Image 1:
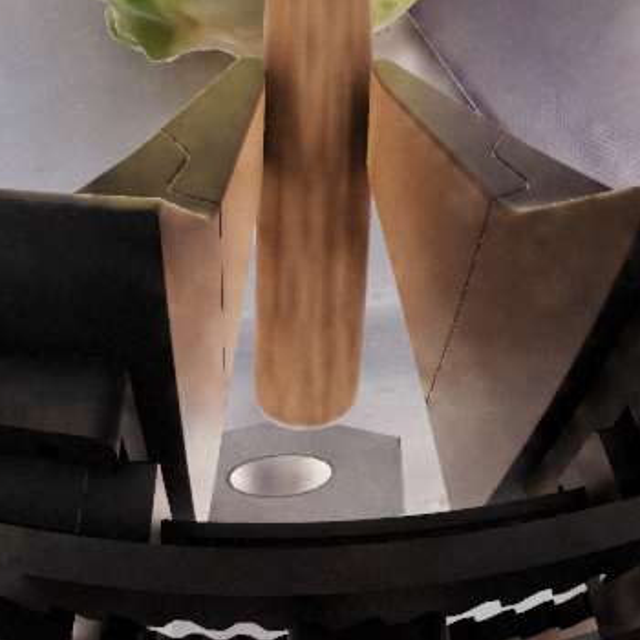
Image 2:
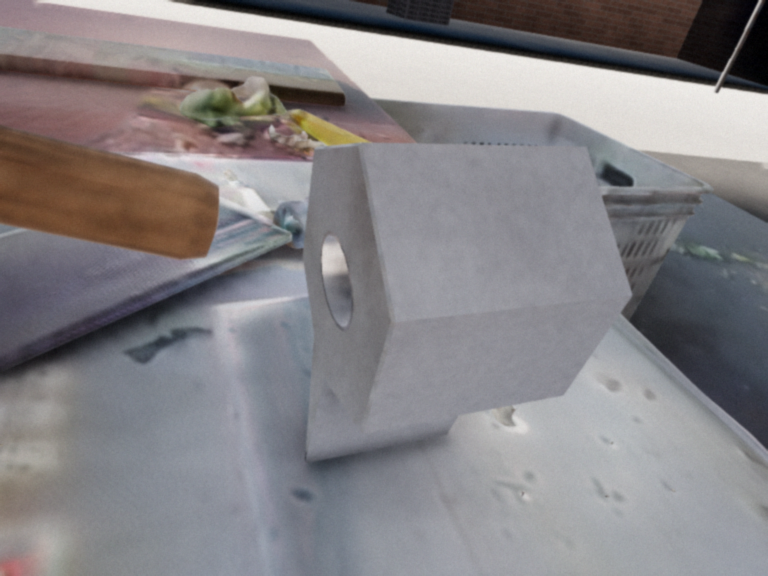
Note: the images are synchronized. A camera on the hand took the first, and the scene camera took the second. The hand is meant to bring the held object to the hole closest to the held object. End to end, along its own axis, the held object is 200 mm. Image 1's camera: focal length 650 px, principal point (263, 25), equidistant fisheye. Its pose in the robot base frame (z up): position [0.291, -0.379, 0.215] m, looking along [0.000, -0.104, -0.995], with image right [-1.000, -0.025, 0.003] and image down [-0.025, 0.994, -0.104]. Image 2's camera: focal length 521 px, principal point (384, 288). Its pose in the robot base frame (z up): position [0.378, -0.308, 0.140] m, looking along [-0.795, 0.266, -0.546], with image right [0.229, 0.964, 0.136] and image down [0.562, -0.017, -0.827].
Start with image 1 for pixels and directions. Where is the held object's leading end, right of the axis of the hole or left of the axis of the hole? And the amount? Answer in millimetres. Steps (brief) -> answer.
Leading end at (305, 412), hole at (280, 475)
Gap along the axis ≈ 23.7 mm
Pushed straight in, it lands at (312, 499)
Its miss has a component of 29.6 px right
Scale that way ≈ 4.42 px/mm
Offset = 29.6 / 4.42 = 6.7 mm
=> right, 6.7 mm
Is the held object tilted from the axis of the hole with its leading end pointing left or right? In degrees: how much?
left, 5°
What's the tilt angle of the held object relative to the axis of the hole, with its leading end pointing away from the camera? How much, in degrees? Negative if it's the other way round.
+15
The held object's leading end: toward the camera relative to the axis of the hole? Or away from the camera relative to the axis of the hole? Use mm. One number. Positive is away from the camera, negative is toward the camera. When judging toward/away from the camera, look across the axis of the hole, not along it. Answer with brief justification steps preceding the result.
Image 1: leading end at (305, 412), hole at (280, 475)
Image 2: leading end at (216, 222), hole at (335, 280)
Let g be the gap along the axis, d the offset away from image 1's camera, and s the offset to the right in image 1
s ≈ 6.7 mm
In image 1 it looks 13.2 mm out along the axis: 0.83 g + 0.55 d - 0.01 s = 13.2
In image 2 it looks -13.5 mm across the axis (down is positive): 0.83 d - 0.56 s = -13.5
Solving: g = 23.8 mm, d = -11.7 mm
=> -11.7
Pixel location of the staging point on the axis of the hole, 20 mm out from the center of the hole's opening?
(273, 405)
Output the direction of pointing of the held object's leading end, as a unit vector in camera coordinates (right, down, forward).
[0.00, 0.99, 0.15]
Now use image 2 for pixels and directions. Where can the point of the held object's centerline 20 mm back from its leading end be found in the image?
(105, 197)
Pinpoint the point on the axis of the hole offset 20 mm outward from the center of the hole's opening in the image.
(241, 287)
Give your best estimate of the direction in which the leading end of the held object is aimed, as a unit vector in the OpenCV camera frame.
[0.89, 0.18, 0.41]
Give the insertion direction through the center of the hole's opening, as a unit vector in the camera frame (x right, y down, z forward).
[0.93, -0.08, 0.35]
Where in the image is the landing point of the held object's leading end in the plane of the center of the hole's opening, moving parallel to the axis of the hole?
(331, 218)
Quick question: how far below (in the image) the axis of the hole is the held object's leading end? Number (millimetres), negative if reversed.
-13.5
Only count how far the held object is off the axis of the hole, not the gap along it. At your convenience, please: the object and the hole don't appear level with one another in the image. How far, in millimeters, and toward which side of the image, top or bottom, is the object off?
Toward the top, 13.5 mm
